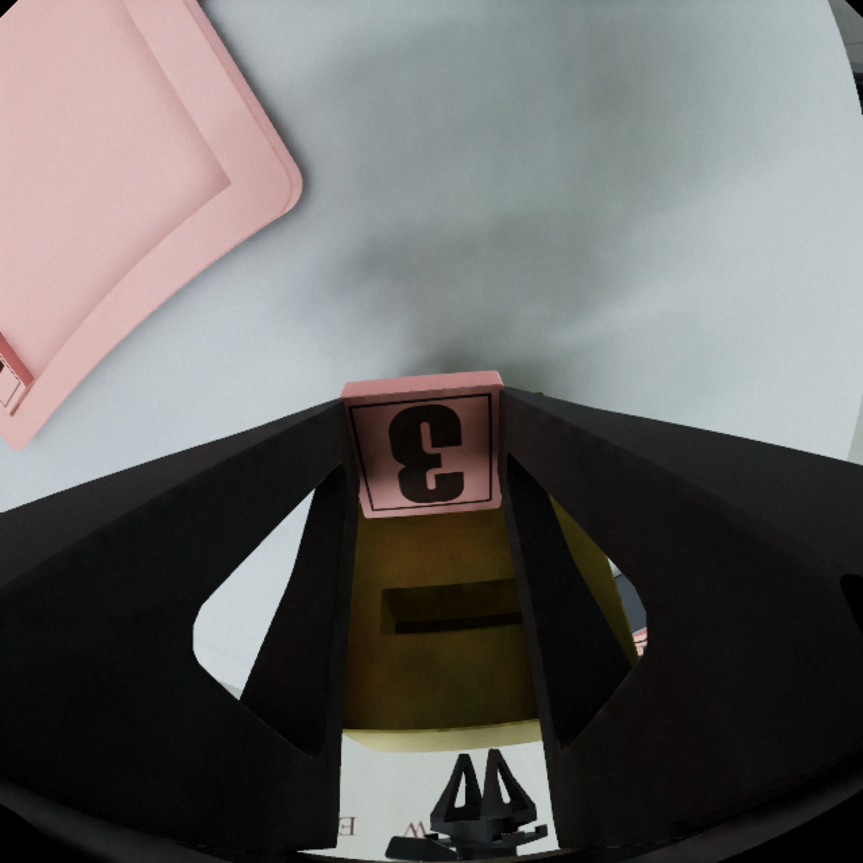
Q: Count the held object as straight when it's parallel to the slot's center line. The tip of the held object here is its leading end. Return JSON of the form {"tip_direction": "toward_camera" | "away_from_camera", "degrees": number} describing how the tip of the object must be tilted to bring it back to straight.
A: {"tip_direction": "away_from_camera", "degrees": 6.3}
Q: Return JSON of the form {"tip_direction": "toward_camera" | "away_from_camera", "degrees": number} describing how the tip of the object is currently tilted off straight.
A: {"tip_direction": "toward_camera", "degrees": 6.3}
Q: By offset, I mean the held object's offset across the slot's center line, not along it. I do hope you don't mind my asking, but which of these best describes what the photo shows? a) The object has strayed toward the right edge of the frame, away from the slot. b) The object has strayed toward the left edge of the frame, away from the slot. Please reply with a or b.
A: b
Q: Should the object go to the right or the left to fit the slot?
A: It should go to the right.
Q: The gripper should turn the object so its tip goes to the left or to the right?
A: So the tip goes to the right.
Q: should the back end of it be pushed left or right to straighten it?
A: left
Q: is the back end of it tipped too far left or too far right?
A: right
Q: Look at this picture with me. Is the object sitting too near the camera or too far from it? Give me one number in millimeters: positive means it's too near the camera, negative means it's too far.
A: -22 mm
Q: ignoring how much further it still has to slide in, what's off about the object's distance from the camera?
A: it's too far
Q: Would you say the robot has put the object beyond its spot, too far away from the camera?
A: Yes
